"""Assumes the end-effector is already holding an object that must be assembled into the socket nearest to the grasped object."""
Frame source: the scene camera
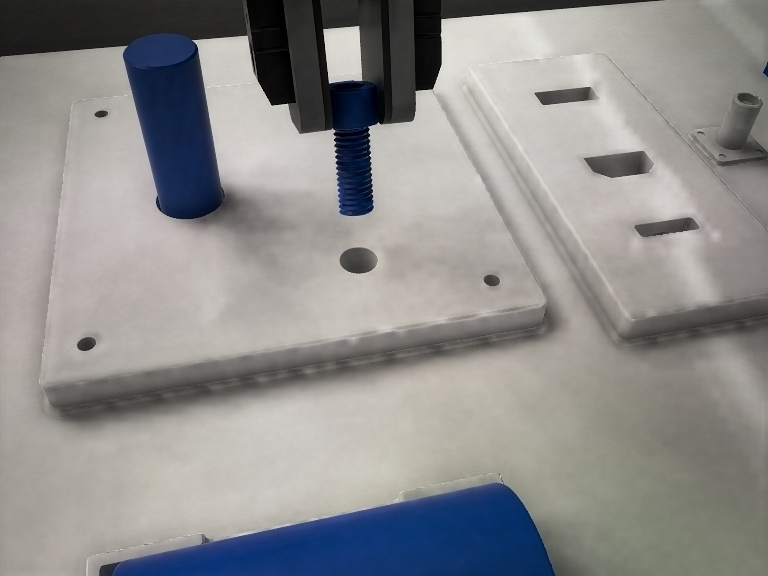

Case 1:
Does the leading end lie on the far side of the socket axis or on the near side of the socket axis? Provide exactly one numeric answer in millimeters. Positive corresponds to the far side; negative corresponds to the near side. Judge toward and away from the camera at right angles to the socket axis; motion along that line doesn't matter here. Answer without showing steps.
4.3
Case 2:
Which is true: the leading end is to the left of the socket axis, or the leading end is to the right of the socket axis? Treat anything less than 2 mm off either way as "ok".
ok
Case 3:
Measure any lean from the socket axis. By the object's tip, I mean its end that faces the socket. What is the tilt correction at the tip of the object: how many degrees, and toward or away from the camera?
20° away from the camera
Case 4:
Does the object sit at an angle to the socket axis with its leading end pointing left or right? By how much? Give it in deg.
right, 3°
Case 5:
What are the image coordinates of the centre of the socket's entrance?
(358, 259)
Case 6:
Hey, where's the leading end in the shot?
(356, 210)
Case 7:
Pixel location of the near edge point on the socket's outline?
(358, 273)
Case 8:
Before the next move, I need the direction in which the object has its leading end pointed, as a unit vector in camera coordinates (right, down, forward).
[0.04, 0.90, 0.43]
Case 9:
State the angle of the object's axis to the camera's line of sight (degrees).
71°
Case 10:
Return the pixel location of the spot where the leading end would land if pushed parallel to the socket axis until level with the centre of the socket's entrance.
(356, 247)
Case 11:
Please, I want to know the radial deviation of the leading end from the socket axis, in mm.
4.3 mm
